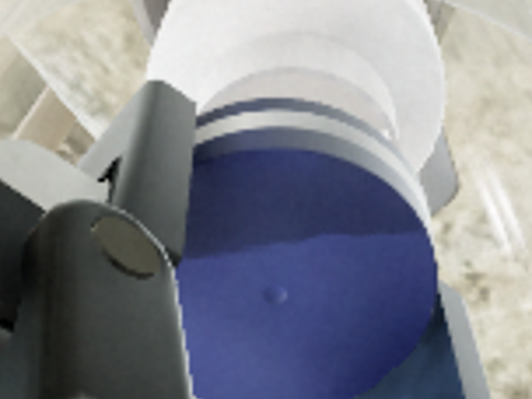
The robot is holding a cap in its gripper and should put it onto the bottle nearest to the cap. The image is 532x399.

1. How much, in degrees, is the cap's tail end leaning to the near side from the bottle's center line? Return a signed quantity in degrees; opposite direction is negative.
4
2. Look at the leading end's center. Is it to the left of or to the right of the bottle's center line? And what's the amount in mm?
Left, 1.7 mm
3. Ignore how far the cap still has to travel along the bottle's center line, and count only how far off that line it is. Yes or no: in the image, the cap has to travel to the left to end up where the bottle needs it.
No
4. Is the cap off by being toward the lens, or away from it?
Away from the lens, 1.5 mm.
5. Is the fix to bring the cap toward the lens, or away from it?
Toward the lens, 1.5 mm.
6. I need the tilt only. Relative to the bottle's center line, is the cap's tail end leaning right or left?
Right
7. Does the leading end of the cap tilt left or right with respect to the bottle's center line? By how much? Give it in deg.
Left, 2°
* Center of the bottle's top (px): [292, 166]
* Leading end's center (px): [275, 237]
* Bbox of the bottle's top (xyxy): [183, 67, 401, 254]
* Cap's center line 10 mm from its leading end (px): [275, 279]
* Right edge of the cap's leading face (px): [427, 241]
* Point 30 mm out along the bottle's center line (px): [285, 295]
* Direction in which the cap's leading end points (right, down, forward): [0.10, -0.30, 0.95]
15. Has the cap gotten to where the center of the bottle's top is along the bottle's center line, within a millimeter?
No
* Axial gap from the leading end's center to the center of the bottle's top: 16.1 mm
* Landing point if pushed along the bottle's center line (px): [280, 174]
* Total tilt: 5°
